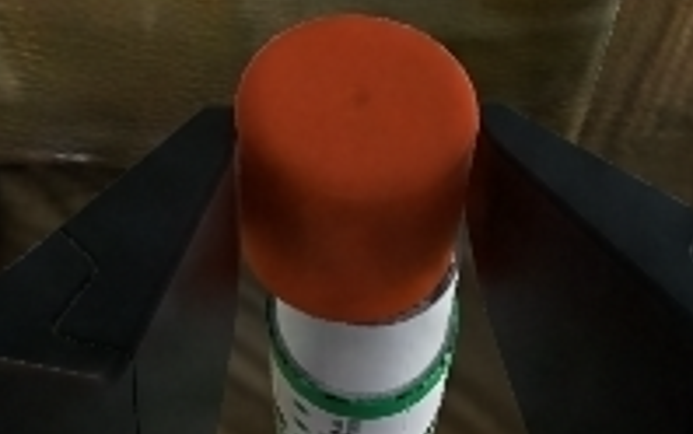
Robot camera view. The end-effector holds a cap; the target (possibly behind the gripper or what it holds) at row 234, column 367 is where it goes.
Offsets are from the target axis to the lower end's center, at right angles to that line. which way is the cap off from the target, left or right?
left

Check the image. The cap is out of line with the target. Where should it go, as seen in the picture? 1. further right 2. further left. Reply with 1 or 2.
1

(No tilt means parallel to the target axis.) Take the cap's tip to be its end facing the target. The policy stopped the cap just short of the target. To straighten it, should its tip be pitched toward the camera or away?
Its tip should be pitched away from the camera.
